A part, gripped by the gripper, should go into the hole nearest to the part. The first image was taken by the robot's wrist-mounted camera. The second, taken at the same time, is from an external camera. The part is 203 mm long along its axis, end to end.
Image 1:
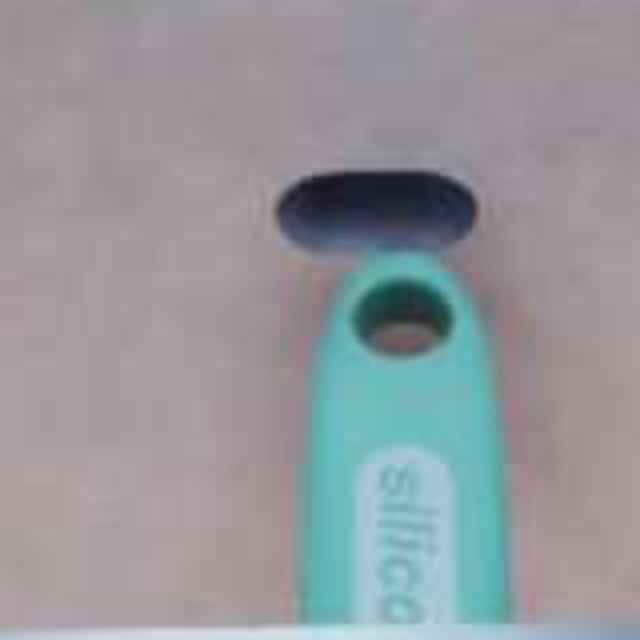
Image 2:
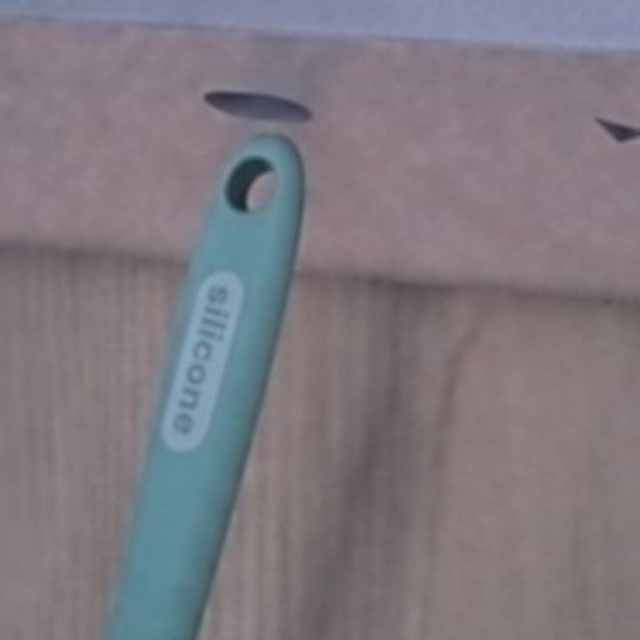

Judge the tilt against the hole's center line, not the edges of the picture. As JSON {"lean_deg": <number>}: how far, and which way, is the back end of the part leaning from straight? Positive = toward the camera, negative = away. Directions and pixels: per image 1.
{"lean_deg": -5}
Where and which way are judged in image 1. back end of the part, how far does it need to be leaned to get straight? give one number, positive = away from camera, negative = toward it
-5°
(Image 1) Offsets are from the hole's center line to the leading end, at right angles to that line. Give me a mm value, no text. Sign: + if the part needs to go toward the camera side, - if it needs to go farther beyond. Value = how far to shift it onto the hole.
2.7
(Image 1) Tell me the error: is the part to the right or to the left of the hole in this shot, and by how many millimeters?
To the right, 2.0 millimeters
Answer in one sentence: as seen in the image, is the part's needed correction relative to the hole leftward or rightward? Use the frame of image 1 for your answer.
Its needed correction is leftward.
